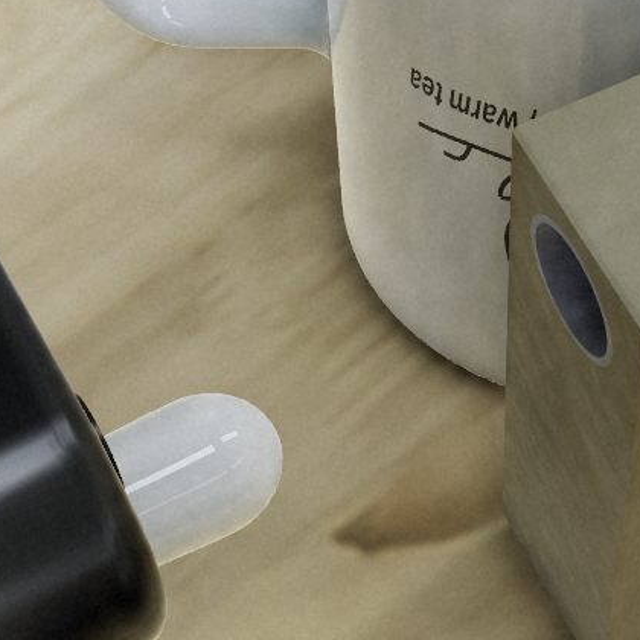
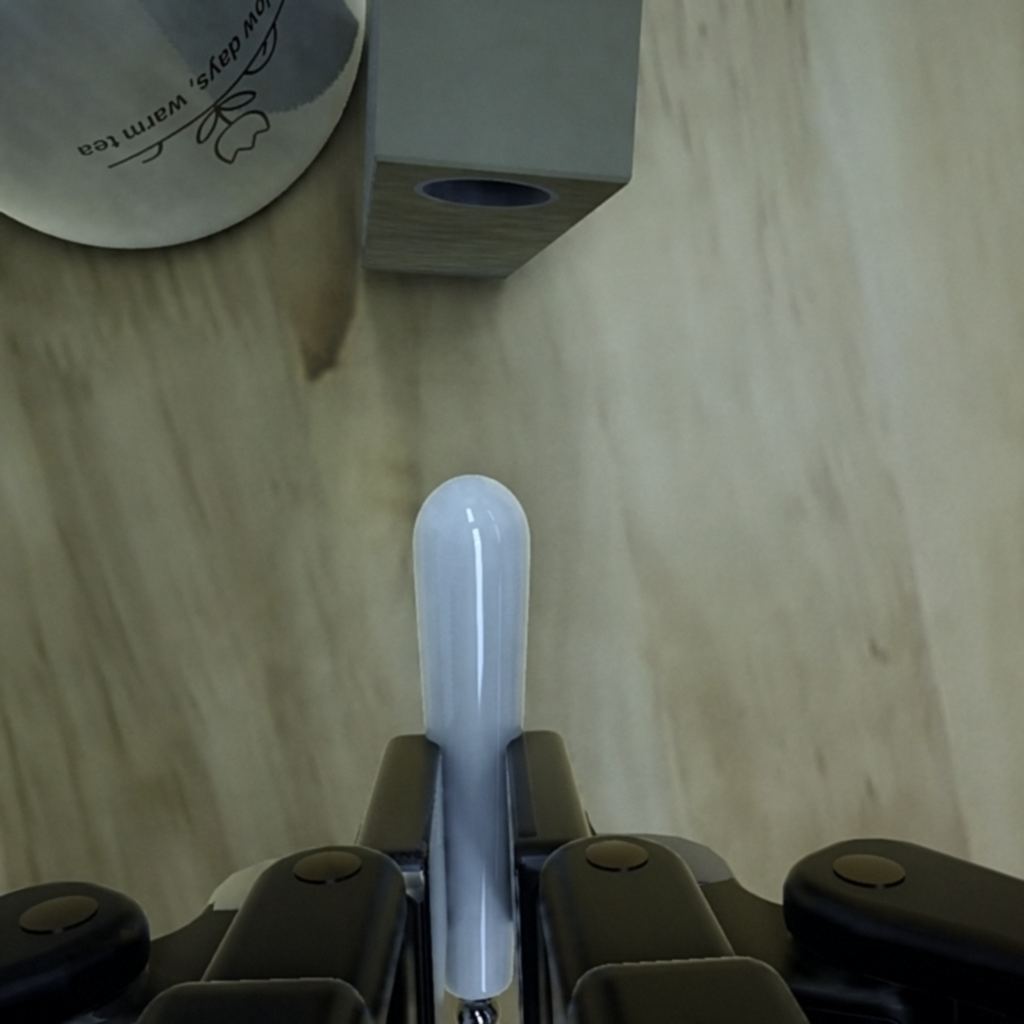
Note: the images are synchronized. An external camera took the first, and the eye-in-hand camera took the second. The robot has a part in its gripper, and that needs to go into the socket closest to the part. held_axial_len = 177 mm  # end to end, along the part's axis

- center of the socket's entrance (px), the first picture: (570, 290)
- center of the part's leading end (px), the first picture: (275, 432)
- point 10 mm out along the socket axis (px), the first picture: (477, 330)
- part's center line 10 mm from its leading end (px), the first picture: (179, 477)
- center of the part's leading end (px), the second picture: (471, 475)
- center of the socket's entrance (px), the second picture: (486, 193)
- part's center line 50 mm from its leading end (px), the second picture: (476, 896)
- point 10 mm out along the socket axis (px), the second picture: (482, 285)
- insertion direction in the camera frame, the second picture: [0.05, -0.99, -0.10]
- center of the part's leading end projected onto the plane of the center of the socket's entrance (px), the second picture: (483, 198)
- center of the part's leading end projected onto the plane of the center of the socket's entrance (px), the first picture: (569, 303)
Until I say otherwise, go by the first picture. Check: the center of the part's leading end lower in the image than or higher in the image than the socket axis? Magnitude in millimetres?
lower, 1 mm
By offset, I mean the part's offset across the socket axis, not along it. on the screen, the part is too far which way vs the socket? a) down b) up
a
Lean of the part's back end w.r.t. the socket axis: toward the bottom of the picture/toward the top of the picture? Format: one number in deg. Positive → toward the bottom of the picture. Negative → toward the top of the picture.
1.2
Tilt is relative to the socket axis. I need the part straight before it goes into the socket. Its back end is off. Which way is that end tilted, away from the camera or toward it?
Toward the camera.
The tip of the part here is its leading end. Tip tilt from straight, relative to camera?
4.0° away from the camera.
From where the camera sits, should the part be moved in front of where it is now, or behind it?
in front
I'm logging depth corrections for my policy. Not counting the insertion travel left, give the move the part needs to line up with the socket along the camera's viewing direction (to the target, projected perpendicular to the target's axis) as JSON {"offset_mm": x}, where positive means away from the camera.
{"offset_mm": -2}
